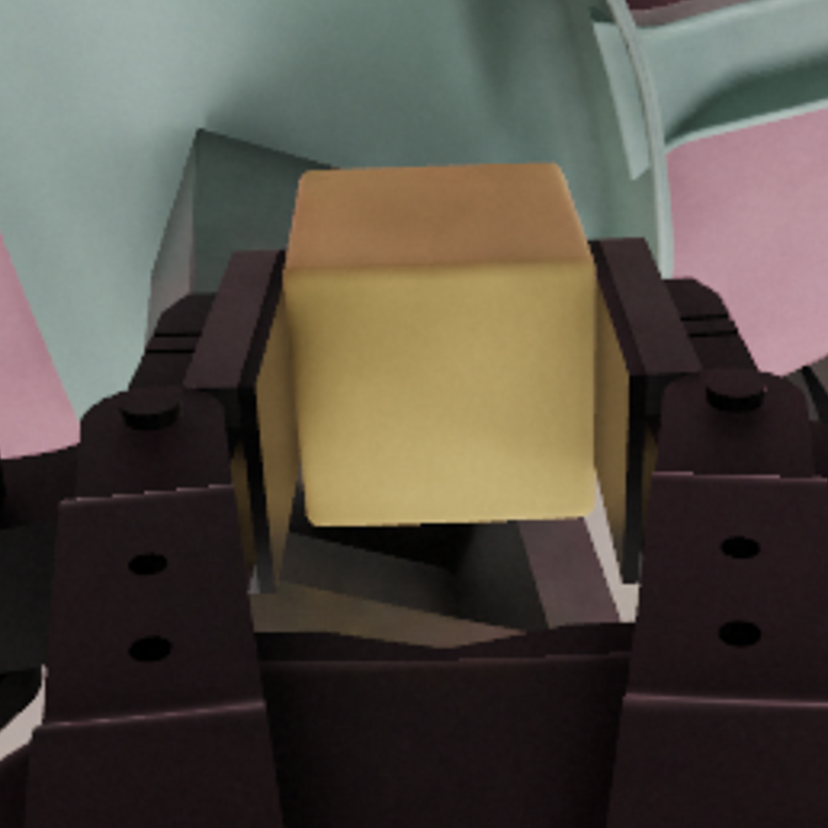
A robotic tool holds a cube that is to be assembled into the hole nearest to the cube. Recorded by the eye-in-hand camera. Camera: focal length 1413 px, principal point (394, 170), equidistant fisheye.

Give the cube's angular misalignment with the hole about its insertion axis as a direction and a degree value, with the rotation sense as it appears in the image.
clockwise 7 deg
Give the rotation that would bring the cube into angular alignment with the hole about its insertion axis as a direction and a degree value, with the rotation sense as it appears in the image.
anticlockwise 7 deg
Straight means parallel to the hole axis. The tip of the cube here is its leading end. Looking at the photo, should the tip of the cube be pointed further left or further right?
It should be pointed further left.
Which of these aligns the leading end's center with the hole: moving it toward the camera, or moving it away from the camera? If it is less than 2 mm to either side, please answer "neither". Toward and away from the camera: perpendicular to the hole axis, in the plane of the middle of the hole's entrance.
neither
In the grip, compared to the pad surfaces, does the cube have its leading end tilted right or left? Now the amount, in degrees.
0°
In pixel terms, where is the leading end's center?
(447, 454)
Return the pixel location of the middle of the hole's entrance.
(397, 517)
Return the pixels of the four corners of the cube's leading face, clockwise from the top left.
(321, 395), (564, 384), (596, 522), (306, 535)
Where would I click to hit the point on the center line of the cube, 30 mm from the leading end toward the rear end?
(438, 221)
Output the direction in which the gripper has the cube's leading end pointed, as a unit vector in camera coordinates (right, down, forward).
[0.05, 0.95, 0.32]
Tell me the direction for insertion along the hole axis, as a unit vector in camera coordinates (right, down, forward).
[-0.34, 0.88, 0.35]
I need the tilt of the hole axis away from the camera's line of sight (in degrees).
57°
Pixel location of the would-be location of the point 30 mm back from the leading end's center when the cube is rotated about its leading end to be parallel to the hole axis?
(542, 240)
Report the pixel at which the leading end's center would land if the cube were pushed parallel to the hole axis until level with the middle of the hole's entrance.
(415, 525)
